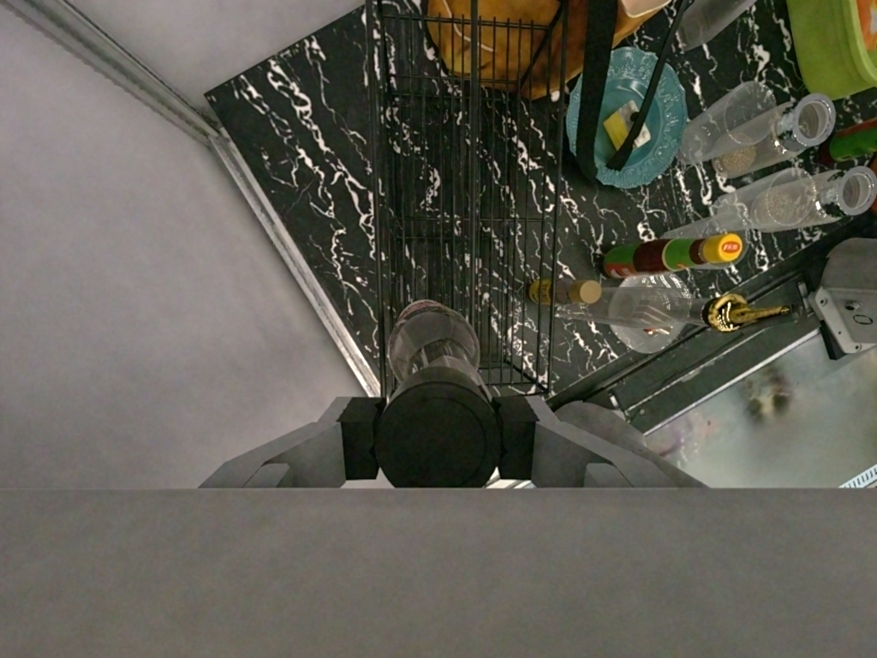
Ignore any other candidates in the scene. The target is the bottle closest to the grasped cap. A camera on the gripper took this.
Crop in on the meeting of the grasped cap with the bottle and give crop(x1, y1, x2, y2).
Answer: crop(360, 330, 540, 510)
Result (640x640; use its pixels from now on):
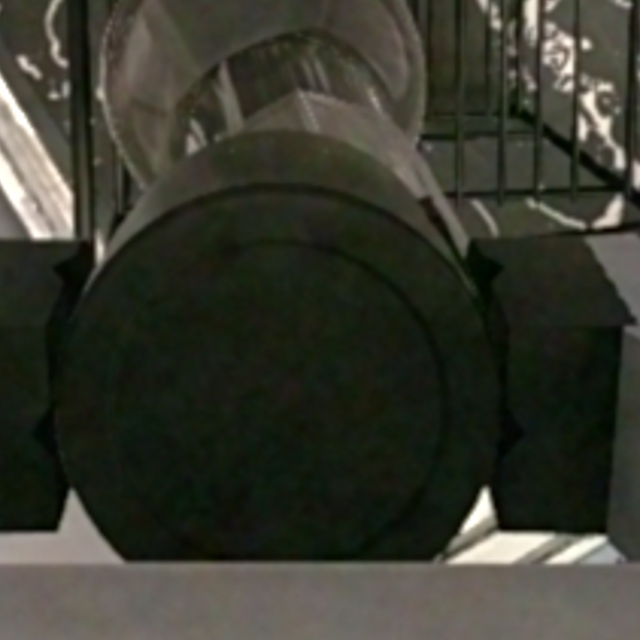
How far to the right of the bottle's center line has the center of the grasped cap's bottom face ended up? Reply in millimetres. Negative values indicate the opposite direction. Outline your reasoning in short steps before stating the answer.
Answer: Leading end at [279, 298], bottle at [334, 270]
Gap along the axis ≈ 6.2 mm
Pushed straight on, it lands at [274, 272]
Its miss has a component of 58.1 px to the left
Scale that way ≈ 9.7 px/mm
Offset = 58.1 / 9.7 = 6.0 mm
Answer: -6.0
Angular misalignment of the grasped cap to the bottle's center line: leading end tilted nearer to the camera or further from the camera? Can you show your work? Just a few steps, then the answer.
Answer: If it were straight, the grasped cap would be seen about 25° from end-on
It's seen about 20° from end-on
Its back end leans 25 - 20 = 5° nearer to the camera, so its leading end points further from the camera
Answer: Further
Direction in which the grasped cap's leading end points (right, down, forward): [0.01, -0.05, 1.00]
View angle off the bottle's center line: 24°
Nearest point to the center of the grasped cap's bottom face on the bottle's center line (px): [343, 296]
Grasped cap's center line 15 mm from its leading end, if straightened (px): [296, 376]
